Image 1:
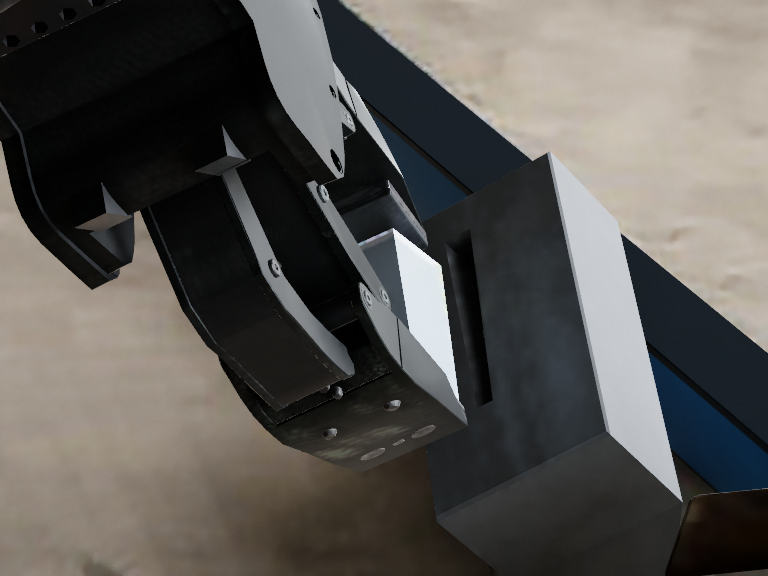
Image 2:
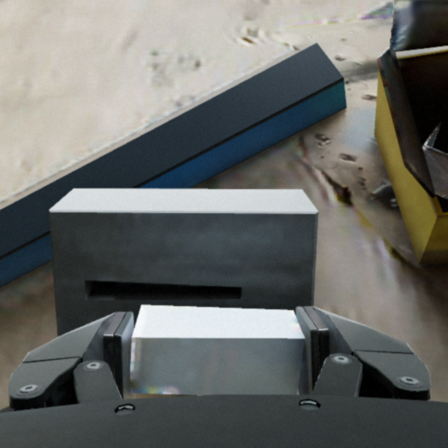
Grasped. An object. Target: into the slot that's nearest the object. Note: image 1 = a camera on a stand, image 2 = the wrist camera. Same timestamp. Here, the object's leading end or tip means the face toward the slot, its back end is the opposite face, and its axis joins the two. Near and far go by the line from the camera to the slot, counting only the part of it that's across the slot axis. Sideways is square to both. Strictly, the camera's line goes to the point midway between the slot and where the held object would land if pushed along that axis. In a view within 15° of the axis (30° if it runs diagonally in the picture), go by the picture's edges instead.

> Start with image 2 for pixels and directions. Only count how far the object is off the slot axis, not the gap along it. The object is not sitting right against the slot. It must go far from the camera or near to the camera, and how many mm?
Far from the camera, by 2.2 mm.
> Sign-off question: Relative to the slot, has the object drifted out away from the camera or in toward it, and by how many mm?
In toward the camera, 2.2 mm
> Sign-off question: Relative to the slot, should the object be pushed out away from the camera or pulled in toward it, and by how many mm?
Out away from the camera, 2.2 mm
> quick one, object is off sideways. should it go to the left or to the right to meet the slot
to the left
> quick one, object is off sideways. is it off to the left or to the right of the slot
to the right
